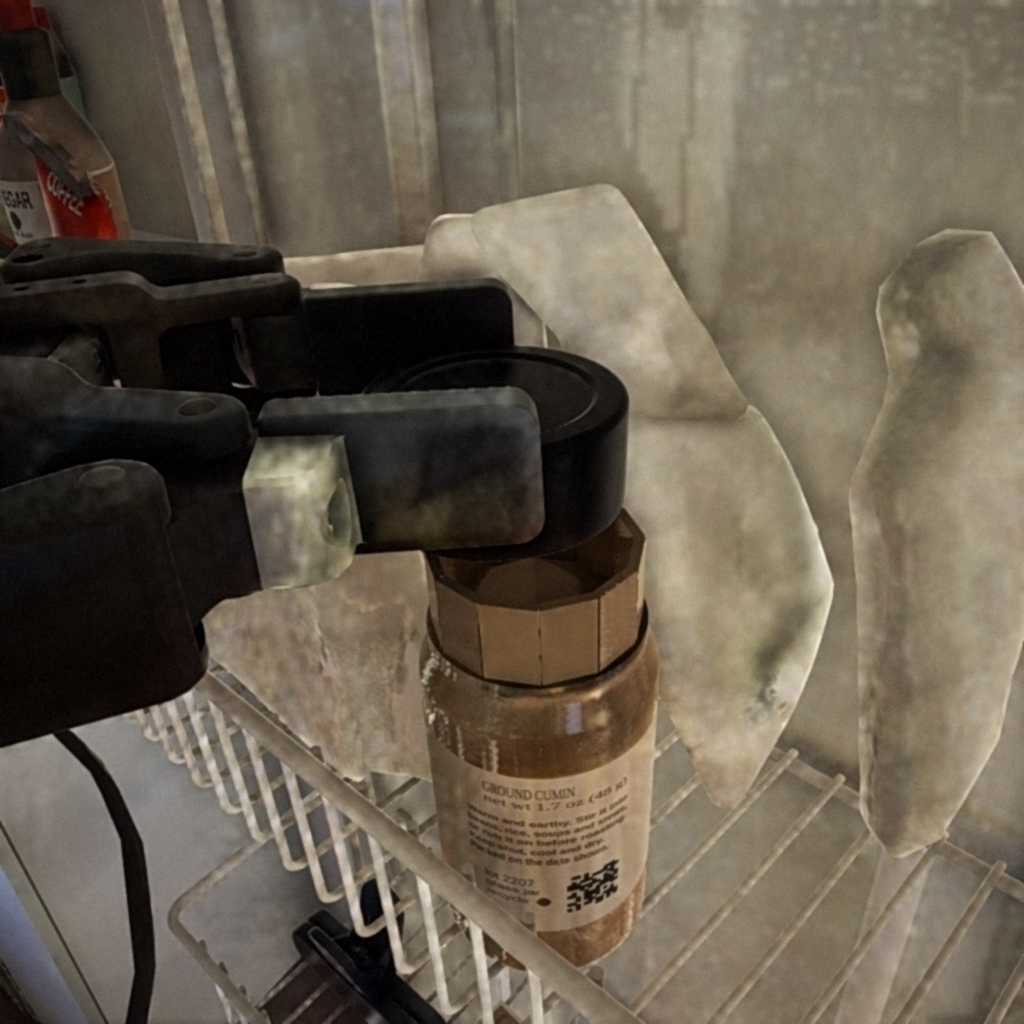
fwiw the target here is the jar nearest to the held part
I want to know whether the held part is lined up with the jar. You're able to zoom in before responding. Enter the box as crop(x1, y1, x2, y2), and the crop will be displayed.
crop(280, 310, 730, 760)
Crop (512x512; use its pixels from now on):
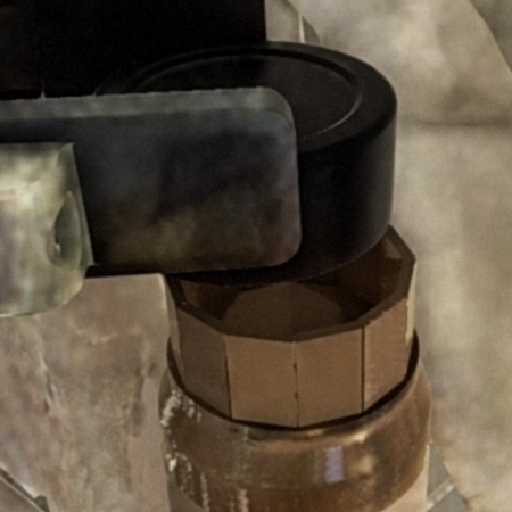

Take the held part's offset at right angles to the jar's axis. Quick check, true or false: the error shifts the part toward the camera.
False

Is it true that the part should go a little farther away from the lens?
No

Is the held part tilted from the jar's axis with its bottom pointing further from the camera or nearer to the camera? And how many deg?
1 degree nearer

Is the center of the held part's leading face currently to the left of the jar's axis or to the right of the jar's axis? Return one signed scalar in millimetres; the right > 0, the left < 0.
-6

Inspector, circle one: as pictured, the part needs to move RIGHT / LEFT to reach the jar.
Right
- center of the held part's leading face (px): [246, 205]
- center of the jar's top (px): [289, 262]
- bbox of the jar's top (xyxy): [164, 199, 414, 340]
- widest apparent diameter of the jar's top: 249 px
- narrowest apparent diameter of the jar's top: 141 px
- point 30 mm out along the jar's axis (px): [283, 84]
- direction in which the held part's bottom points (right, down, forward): [0.03, 0.86, 0.52]
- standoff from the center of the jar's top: 9 mm
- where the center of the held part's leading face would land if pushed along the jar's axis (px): [249, 253]
